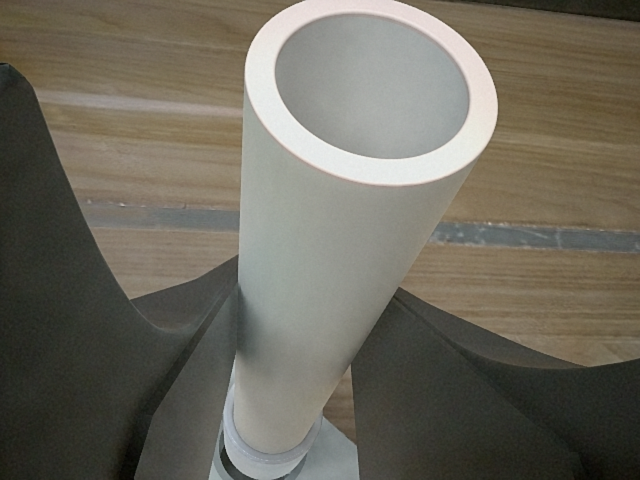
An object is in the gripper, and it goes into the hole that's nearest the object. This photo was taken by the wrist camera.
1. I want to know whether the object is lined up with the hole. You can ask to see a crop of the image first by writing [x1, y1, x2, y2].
[130, 220, 390, 480]
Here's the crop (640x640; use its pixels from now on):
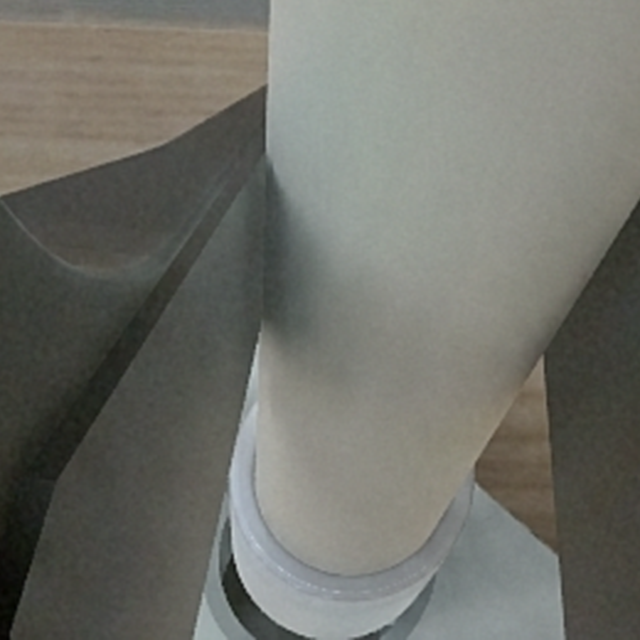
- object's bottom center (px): (335, 530)
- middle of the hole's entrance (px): (320, 552)
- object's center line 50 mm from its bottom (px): (357, 458)
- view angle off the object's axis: 11°
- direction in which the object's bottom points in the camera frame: [-0.14, 0.49, 0.86]
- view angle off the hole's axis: 12°
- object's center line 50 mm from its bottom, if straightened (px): (359, 444)
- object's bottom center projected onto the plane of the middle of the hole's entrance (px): (328, 557)
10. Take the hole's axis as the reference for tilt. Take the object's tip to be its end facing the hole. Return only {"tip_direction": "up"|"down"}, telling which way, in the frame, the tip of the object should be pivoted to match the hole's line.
{"tip_direction": "down"}
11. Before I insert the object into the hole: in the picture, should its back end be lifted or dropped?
Lifted
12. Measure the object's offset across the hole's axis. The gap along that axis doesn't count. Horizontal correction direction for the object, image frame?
left
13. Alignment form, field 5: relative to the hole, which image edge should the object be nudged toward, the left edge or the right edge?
Left edge
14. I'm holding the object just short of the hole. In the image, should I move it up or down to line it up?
up
